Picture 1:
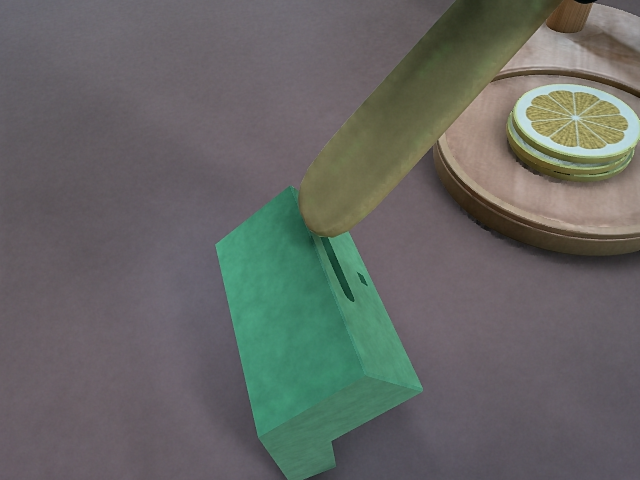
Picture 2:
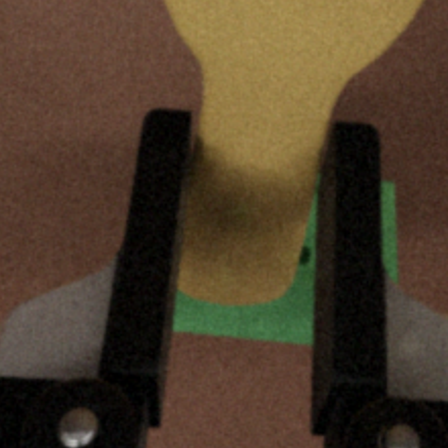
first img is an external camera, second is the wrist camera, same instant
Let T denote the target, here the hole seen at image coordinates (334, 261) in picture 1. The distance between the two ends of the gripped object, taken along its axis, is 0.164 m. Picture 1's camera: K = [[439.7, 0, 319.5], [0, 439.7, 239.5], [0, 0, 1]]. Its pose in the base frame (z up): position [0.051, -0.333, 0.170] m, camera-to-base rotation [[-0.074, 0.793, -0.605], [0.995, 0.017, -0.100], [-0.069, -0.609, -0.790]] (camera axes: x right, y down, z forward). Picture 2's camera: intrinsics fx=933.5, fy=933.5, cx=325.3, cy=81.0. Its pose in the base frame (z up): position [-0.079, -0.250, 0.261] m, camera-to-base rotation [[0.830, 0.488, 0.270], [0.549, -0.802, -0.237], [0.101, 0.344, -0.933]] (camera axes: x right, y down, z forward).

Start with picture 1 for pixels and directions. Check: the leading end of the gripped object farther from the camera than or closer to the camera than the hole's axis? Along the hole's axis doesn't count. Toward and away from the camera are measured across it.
closer
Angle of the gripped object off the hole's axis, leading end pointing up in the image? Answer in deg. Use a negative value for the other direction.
-9.7
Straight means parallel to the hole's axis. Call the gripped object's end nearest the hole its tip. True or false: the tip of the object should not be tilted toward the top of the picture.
False
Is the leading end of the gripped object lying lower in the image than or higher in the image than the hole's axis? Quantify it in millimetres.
higher, 12.9 mm
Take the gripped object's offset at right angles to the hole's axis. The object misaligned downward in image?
No
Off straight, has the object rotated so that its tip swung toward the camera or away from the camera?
Away from the camera
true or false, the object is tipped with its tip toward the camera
false
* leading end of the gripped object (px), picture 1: (305, 221)
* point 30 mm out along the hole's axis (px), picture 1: (429, 195)
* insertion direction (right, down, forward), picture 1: [-0.77, 0.56, 0.30]
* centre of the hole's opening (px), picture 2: (256, 250)
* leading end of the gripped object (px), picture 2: (228, 297)
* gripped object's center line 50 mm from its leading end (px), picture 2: (245, 222)
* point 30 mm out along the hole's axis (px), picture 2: (280, 181)
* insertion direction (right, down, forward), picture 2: [-0.22, 0.61, 0.76]
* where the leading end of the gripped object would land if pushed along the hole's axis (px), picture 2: (226, 302)
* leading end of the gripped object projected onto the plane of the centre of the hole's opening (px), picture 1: (298, 226)
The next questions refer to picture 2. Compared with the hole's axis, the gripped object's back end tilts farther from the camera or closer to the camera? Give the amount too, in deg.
closer, 11.4°
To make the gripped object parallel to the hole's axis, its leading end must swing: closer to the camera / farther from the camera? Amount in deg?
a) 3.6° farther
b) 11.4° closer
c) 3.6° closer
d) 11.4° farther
b
